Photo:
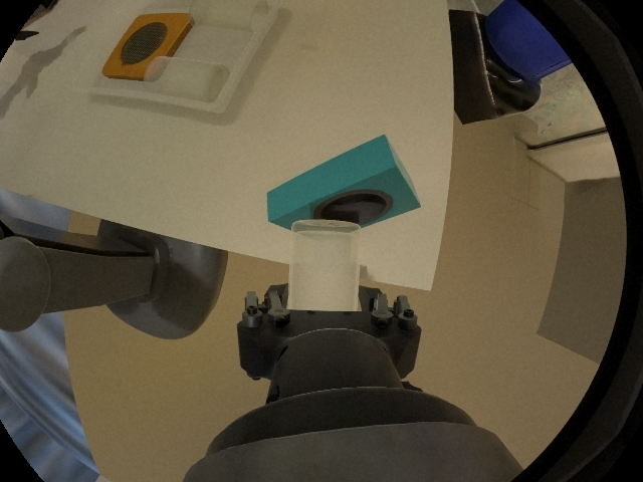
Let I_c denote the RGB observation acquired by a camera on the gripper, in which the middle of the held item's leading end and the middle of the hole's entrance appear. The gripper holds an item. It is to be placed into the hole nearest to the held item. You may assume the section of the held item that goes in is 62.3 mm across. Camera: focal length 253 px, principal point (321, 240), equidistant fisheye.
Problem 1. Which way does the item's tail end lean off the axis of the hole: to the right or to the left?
left

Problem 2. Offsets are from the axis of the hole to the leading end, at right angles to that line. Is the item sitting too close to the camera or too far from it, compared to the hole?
Too close

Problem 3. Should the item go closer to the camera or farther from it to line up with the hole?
Farther

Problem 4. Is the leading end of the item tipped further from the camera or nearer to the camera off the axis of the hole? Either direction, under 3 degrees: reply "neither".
nearer
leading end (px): (326, 223)
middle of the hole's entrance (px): (353, 211)
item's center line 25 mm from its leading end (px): (325, 251)
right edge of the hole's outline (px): (386, 205)
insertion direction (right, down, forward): [-0.14, -0.93, 0.34]
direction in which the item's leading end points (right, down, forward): [0.05, -1.00, 0.04]
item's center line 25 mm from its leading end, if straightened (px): (330, 249)
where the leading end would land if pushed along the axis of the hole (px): (325, 213)
